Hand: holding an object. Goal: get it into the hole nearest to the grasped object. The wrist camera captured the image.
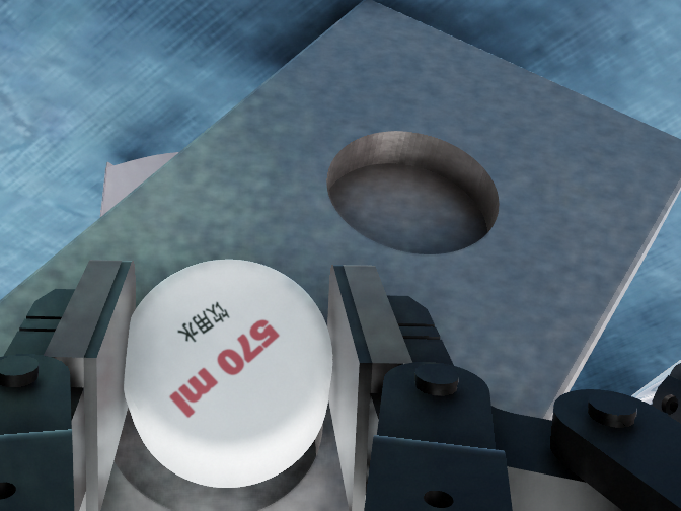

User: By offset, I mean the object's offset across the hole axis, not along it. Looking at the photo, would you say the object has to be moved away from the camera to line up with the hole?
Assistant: No
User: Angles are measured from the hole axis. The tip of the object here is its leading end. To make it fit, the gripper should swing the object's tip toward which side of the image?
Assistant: Left
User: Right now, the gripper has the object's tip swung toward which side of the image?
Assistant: Right
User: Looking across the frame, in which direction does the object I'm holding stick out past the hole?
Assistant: To the right.
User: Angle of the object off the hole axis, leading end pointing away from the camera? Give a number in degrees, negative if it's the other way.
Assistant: +13.2
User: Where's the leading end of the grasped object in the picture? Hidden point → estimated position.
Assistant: (229, 390)
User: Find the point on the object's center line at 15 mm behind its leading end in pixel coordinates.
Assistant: (225, 356)
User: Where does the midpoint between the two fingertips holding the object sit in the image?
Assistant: (230, 335)
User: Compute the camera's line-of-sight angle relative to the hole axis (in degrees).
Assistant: 31.5°
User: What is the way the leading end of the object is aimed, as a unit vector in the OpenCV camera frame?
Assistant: [0.03, 0.58, 0.81]
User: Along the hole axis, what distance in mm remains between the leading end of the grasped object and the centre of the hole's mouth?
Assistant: 6 mm
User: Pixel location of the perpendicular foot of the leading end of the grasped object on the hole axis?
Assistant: (215, 394)
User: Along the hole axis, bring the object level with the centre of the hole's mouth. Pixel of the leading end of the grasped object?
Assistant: (227, 409)
